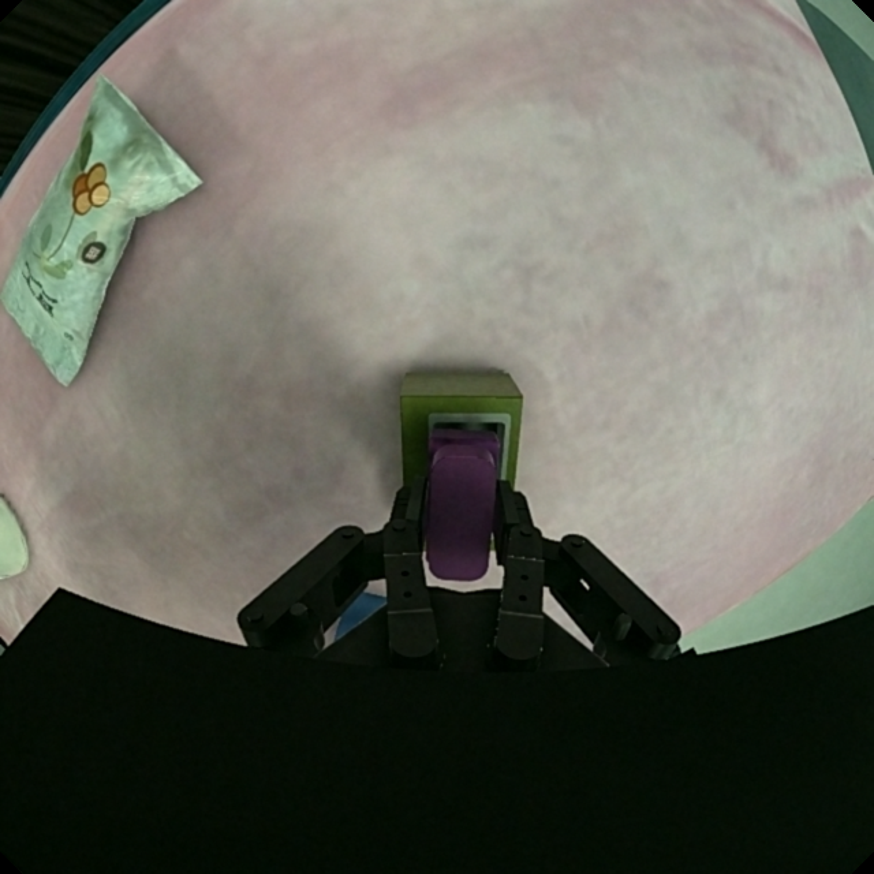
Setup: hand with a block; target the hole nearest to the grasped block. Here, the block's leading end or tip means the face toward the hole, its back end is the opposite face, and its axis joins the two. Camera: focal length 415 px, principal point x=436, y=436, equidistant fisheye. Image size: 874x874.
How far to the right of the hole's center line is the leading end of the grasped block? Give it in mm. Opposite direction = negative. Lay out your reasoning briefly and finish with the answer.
Leading end at x=460, y=491, hole at x=467, y=482
Gap along the axis ≈ 7.7 mm
Pushed straight in, it lands at x=459, y=483
Its miss has a component of 7.9 px left
Scale that way ≈ 1.95 px/mm
Offset = 7.9 / 1.95 = 4.1 mm
Final answer: -4.1
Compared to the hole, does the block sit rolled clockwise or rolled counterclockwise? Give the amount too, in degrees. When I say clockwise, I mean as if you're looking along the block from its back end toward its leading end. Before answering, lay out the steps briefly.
Across its leading end, its midline runs from x=429, y=489 to x=491, y=492
Matched to the hole, that would run from x=429, y=490 to x=491, y=491
So it's rolled about 1° clockwise
Final answer: Clockwise, 1°
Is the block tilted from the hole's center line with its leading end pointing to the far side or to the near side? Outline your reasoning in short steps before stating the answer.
Leading end at x=460, y=491
30 mm back along its center line: x=460, y=516
If it were straight, that would be at x=464, y=527
The difference has a component of 10.9 px to the near side
At about 1.85 px/mm, that's 10.9 / 1.85 = 5.9 mm
Its back end leans asin(5.9 / 30) = 11° that way, so its leading end points to the far side
Final answer: Far side
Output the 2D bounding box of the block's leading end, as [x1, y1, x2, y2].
[427, 428, 495, 547]
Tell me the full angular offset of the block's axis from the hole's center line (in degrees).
11°
